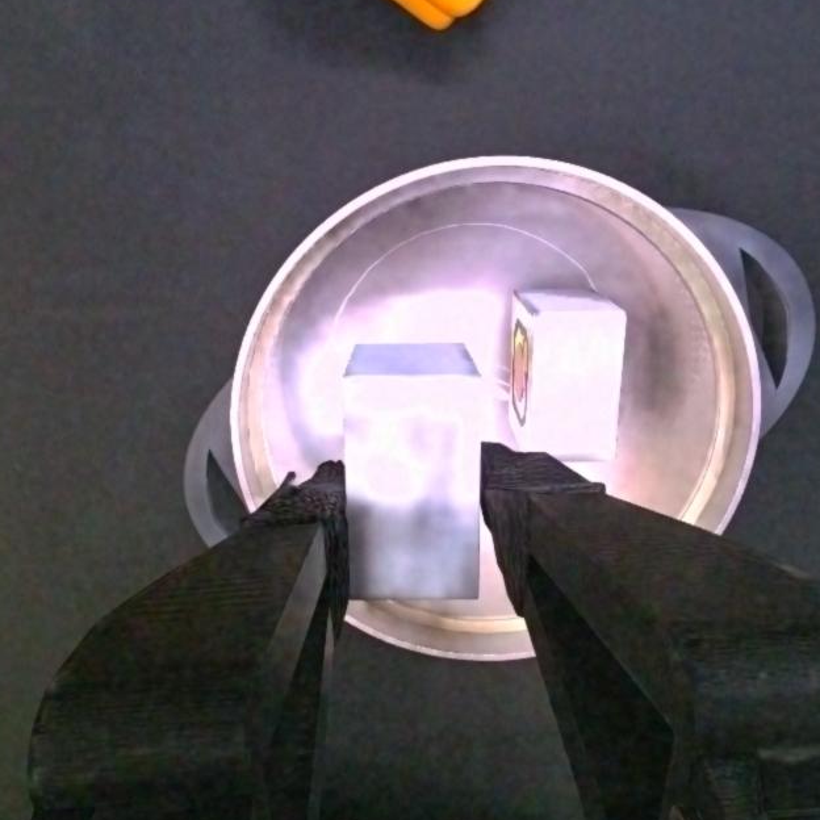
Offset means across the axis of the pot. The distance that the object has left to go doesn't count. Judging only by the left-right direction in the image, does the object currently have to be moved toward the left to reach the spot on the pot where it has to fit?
No
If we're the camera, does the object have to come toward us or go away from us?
away from us
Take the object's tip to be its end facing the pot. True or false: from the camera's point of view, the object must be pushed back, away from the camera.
True
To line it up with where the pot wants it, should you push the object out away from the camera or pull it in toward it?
Push out
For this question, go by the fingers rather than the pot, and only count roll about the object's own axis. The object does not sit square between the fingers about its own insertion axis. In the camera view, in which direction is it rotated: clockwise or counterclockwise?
Clockwise
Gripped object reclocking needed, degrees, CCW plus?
+3°
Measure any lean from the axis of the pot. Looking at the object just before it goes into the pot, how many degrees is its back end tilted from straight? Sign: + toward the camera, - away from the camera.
+4°
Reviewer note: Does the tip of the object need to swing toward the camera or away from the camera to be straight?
The tip needs to swing 4° toward the camera.
